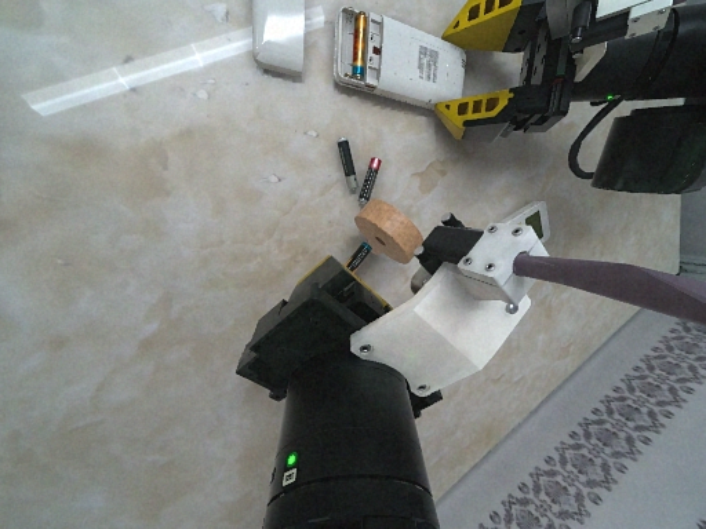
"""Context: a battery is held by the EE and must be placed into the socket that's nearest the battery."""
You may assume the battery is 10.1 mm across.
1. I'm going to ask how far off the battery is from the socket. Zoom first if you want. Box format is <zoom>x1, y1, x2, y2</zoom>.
<zoom>300, 190, 440, 330</zoom>
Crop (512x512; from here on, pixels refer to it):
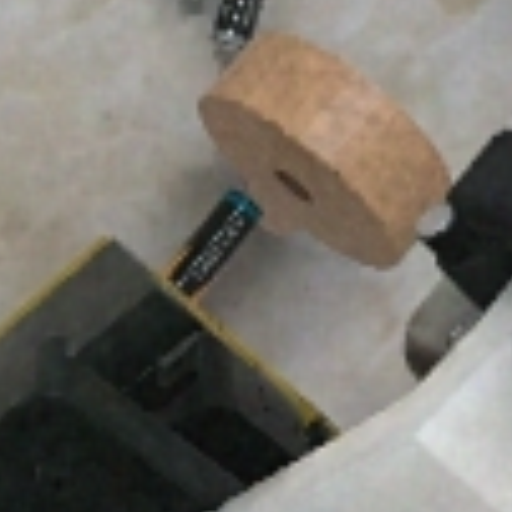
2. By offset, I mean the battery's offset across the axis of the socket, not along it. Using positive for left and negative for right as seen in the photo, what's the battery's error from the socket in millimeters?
+5.7 mm
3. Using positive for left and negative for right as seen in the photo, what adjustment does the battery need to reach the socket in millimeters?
-5.7 mm
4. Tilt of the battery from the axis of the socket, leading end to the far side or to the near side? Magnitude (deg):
far side, 1 deg
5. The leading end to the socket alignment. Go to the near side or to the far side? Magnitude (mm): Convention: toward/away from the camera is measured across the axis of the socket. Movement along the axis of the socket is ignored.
Hard to tell from this view: somewhere between 16.0 mm to the near side and 3.0 mm to the far side. I'd look again from closer, or from another side.
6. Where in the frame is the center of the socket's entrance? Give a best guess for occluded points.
[294, 186]
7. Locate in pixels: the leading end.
[247, 199]
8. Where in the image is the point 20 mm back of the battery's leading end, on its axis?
[193, 269]
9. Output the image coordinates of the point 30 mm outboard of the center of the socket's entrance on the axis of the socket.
[202, 290]
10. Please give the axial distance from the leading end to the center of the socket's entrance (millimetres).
7.1 mm
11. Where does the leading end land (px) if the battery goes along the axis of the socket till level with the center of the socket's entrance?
[268, 176]
